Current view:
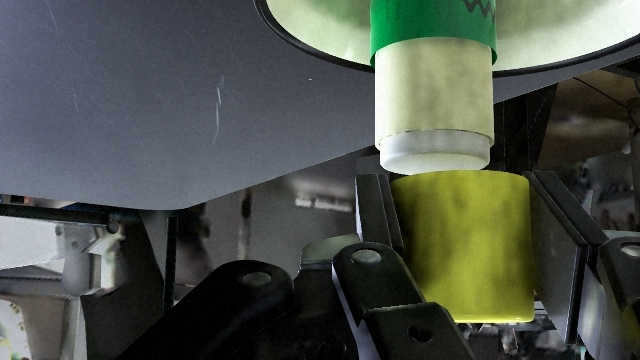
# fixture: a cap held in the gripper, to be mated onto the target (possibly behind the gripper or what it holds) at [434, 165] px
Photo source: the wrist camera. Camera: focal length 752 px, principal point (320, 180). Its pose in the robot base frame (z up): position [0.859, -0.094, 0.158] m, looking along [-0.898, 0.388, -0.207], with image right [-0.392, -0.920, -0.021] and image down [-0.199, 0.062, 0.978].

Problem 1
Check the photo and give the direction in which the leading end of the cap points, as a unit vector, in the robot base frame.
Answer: [0.01, 0.01, -1.00]
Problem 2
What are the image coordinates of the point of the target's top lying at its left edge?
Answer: (379, 166)
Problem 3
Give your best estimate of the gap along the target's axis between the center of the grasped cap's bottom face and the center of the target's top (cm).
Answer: 0.52 cm
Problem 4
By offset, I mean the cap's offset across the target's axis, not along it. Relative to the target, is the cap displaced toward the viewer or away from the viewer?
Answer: Toward the viewer
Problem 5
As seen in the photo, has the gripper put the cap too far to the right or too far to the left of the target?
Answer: It has put it too far to the right.
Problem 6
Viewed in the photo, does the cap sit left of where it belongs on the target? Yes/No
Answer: No
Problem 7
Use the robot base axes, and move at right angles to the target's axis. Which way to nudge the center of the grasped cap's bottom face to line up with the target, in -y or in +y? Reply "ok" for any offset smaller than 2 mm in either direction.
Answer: +y
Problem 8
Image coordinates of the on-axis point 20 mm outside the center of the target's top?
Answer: (435, 253)
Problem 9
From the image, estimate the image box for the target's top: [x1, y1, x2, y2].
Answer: [380, 152, 490, 177]
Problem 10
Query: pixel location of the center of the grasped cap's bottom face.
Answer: (457, 184)
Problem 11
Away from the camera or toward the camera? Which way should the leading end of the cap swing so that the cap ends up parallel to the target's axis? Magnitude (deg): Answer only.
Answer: 0°
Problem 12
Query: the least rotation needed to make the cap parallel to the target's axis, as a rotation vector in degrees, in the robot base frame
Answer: [-1, 1, 0]
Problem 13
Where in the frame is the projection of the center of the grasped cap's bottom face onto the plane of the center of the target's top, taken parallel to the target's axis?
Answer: (457, 161)
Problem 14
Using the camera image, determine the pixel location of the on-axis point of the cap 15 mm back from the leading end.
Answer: (459, 252)
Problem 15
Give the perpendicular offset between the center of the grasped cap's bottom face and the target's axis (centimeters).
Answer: 0.66 cm
